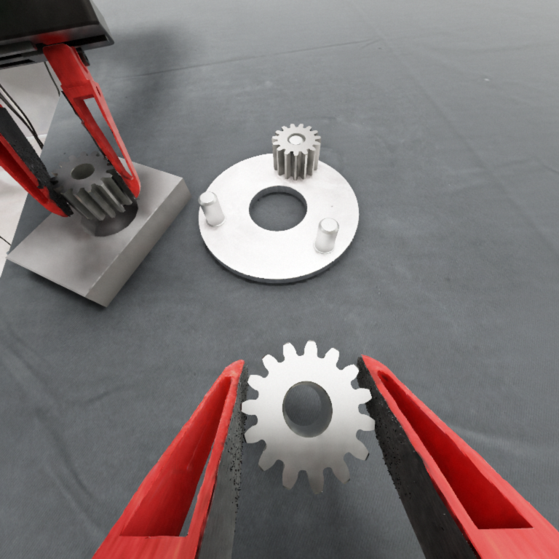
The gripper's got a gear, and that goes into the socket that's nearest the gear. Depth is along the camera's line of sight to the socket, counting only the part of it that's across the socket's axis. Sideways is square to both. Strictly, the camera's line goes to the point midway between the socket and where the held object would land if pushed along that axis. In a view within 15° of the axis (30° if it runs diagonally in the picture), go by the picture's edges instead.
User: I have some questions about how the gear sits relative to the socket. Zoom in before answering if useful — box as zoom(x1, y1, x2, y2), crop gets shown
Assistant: zoom(40, 150, 160, 270)
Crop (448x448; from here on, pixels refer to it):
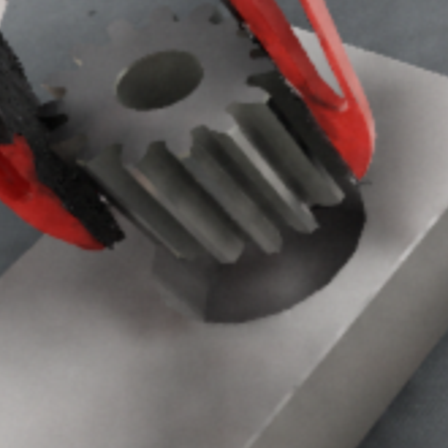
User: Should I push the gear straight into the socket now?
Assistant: Not yet. Swing the gear's top 2 degrees to the left, pivoting on its bottom. Move the gear 6.0 mm to the left and 1.5 mm nearer to the camera. Then slide it straight in.
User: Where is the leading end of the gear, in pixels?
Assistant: (249, 183)
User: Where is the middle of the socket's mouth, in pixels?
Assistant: (259, 237)
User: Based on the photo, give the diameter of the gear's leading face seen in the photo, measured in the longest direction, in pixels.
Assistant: 221
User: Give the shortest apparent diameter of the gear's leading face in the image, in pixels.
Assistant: 142
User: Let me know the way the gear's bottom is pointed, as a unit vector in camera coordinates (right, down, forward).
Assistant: [-0.01, 0.43, 0.90]
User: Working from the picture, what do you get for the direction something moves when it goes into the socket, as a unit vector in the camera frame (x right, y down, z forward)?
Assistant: [0.04, 0.43, 0.90]
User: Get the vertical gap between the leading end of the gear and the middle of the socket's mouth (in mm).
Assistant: 10.1
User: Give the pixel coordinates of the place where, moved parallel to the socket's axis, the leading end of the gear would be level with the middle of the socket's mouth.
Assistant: (280, 217)
